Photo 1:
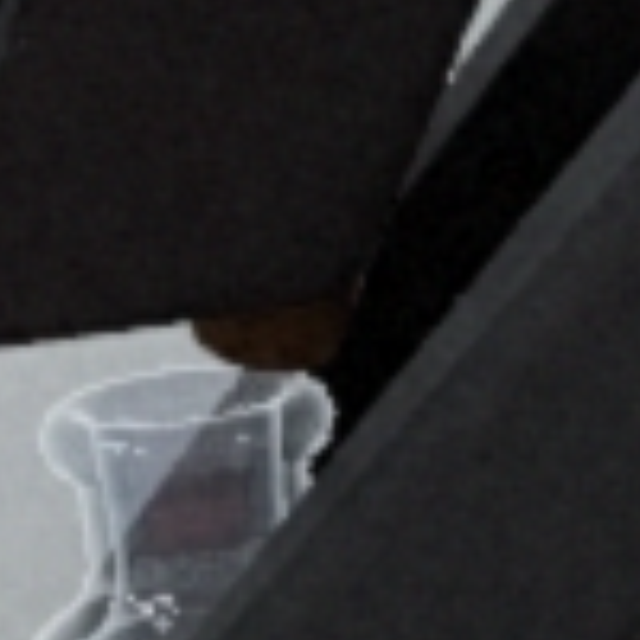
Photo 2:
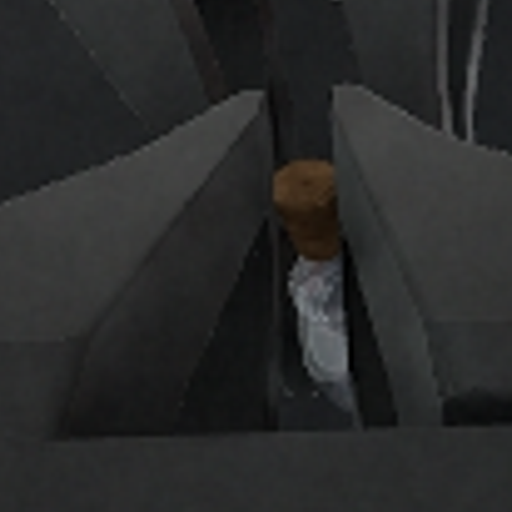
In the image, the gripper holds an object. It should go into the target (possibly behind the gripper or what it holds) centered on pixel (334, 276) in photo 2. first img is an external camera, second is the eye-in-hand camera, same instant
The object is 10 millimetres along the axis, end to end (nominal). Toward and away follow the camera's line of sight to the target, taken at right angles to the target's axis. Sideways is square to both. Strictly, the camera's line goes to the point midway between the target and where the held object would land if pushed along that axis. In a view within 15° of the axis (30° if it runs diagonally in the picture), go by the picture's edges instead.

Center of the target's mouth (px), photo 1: (181, 398)
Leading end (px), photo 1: (260, 356)
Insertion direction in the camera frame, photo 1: [0.14, 0.97, 0.19]
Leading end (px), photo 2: (324, 247)
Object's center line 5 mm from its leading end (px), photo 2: (313, 215)
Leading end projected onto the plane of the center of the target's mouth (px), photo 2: (327, 252)
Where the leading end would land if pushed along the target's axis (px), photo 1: (263, 386)
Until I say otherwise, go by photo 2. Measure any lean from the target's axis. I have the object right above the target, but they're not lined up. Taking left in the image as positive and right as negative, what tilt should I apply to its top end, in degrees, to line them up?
11°
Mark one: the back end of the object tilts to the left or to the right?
right
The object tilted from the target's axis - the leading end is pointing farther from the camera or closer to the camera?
Closer
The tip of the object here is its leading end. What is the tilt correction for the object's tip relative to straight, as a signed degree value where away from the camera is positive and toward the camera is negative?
+10°
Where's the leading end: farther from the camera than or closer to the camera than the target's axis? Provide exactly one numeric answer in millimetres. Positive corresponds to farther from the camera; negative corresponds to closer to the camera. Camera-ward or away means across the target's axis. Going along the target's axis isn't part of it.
2.9
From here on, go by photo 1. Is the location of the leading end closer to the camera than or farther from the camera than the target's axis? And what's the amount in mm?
Farther, 0.7 mm
